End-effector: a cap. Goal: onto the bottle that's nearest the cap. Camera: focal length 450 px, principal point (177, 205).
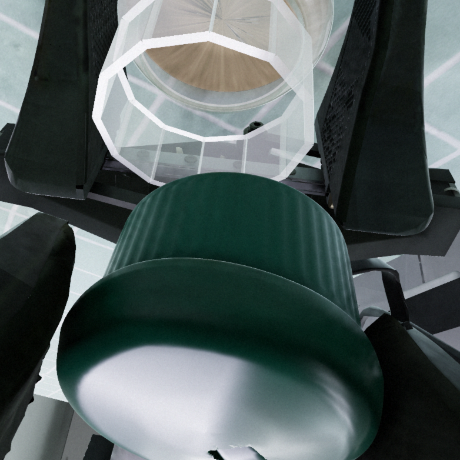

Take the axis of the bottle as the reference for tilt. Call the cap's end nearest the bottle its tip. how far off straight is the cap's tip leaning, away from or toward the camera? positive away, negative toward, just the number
+15°
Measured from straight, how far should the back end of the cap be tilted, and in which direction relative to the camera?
15°, away from the camera
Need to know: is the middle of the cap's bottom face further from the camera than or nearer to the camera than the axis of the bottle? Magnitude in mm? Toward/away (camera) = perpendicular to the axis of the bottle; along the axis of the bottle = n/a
Further, 13.9 mm
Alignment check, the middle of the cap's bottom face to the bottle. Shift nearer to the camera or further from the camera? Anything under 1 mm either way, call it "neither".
Nearer
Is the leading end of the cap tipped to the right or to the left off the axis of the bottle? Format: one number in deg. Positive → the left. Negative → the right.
-2
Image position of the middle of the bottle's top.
(200, 131)
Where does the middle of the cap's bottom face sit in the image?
(230, 262)
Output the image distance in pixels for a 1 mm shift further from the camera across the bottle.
5.1
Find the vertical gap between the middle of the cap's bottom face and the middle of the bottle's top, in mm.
12.4 mm
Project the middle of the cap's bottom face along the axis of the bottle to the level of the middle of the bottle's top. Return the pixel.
(236, 196)
